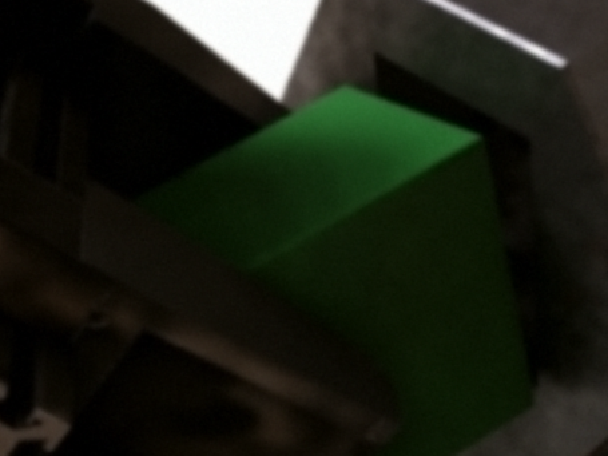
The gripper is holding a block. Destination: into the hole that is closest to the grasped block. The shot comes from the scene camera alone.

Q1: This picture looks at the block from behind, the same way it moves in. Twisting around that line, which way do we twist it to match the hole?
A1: Clockwise.
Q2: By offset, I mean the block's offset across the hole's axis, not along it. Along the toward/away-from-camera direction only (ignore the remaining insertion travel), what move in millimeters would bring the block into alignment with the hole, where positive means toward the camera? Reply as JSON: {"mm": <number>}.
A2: {"mm": 1.5}
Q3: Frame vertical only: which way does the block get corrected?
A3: Toward the top
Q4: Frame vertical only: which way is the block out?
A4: Toward the bottom
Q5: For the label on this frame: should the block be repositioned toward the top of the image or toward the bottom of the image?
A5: Top
